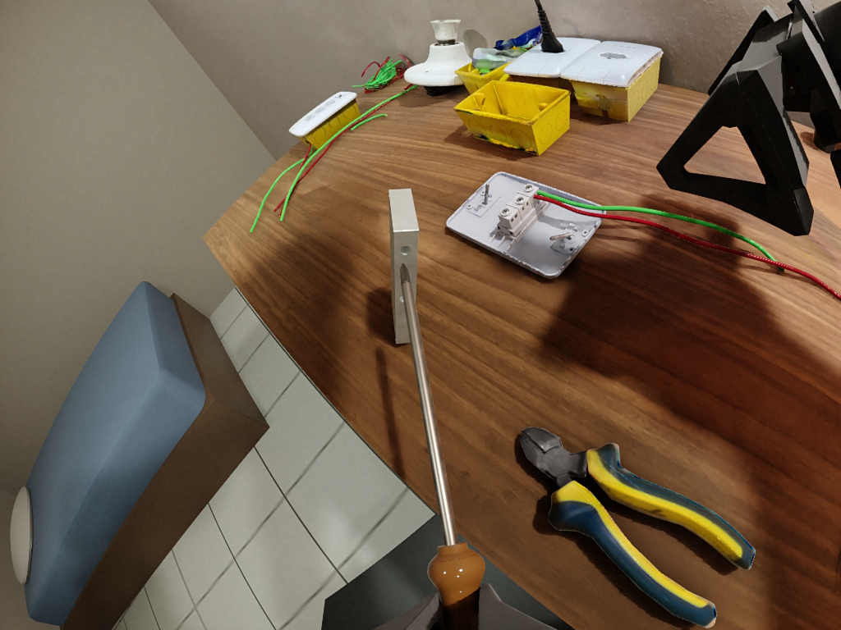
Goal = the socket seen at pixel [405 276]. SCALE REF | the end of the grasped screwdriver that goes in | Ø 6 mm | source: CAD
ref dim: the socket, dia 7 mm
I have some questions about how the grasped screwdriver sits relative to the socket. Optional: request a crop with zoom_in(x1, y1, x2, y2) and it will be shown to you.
zoom_in(330, 190, 440, 300)
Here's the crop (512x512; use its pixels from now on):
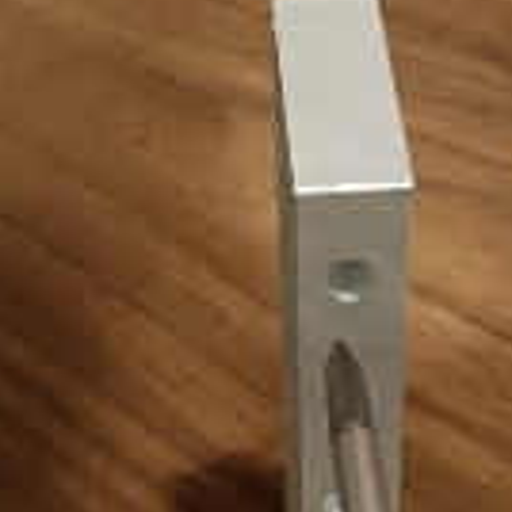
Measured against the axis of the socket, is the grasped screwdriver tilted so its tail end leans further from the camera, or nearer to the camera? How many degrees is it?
8° further
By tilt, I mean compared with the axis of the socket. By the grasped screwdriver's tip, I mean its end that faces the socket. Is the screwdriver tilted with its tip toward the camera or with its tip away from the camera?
It's tilted 8° with its tip toward the camera.
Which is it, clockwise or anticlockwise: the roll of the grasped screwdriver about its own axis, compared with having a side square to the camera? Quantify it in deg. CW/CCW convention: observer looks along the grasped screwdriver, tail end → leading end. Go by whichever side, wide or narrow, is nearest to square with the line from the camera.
Can't tell exactly from this view: somewhere between 20° clockwise and 8° anticlockwise. I'd look again from closer, or from another side.
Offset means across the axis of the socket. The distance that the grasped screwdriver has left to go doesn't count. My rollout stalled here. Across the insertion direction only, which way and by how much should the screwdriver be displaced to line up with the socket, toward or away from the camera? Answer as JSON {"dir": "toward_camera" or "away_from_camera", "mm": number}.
{"dir": "away_from_camera", "mm": 19.6}
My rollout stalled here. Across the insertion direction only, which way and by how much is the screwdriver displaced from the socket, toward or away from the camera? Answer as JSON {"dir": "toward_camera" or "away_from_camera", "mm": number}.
{"dir": "toward_camera", "mm": 19.6}
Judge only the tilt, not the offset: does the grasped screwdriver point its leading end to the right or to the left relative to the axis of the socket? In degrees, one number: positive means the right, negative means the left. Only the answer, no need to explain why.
-1
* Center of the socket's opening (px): (349,399)
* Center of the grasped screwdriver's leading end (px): (338,341)
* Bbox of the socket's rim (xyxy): [322, 381, 375, 417]
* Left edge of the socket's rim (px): (322,403)
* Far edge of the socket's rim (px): (351,417)
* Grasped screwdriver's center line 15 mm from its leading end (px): (355,444)
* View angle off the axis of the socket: 46°
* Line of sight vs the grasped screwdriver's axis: 52°
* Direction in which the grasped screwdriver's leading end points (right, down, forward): [-0.16, -0.85, 0.50]
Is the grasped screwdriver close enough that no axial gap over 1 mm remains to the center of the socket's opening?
No
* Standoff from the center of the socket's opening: 9.0 mm
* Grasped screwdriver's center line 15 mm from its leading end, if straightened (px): (350,433)
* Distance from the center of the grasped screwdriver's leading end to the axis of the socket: 19.6 mm
